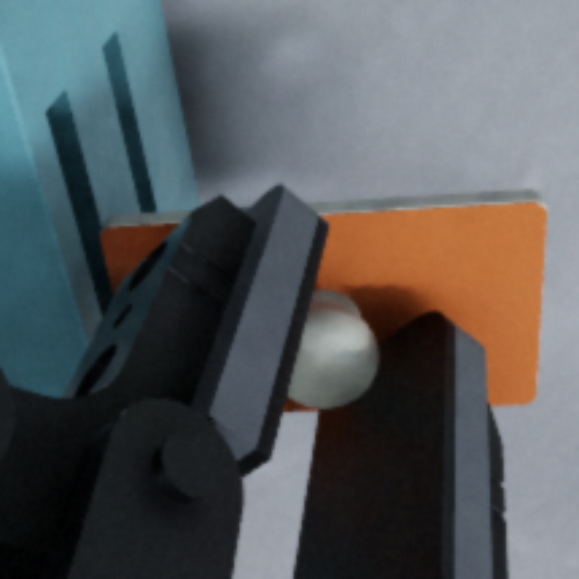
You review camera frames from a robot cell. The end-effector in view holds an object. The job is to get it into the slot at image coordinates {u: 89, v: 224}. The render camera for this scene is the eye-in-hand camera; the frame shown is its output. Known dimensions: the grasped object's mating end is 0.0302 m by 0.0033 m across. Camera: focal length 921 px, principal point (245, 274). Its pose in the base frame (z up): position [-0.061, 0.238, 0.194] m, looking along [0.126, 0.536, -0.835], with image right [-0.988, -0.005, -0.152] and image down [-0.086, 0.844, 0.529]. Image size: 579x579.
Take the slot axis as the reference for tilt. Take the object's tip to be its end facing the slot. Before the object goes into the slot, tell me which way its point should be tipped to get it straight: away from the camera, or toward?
Away
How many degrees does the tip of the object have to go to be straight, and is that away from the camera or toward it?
4°, away from the camera
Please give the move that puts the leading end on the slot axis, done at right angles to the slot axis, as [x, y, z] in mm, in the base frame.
[1.9, -11.9, -4.9]
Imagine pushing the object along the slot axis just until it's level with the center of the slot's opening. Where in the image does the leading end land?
(99, 322)
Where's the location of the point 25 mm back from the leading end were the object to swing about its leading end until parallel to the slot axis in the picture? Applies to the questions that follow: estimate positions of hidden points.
(310, 314)
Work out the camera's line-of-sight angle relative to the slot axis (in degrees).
69
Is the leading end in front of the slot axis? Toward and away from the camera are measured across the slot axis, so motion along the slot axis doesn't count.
no
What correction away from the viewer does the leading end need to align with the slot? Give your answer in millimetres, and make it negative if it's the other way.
-2.0
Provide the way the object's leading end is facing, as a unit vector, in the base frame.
[0.99, 0.12, 0.06]
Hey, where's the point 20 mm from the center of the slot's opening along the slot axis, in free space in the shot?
(239, 215)
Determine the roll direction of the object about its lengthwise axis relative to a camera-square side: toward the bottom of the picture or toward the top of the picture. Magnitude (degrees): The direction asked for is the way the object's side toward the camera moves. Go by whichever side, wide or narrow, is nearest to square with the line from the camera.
34° down
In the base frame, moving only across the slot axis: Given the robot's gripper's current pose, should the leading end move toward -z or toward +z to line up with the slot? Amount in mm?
4.9 mm -z
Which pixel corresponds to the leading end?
(122, 321)
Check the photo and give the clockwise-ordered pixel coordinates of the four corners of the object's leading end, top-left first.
(102, 214), (144, 401), (140, 416), (96, 227)
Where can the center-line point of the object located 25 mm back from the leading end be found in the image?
(311, 312)
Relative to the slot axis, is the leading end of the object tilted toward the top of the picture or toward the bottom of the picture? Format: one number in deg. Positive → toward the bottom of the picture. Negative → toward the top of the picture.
0
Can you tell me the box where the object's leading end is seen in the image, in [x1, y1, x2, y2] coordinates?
[96, 214, 144, 416]
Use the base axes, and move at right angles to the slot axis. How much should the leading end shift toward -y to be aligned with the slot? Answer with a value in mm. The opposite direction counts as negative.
11.9
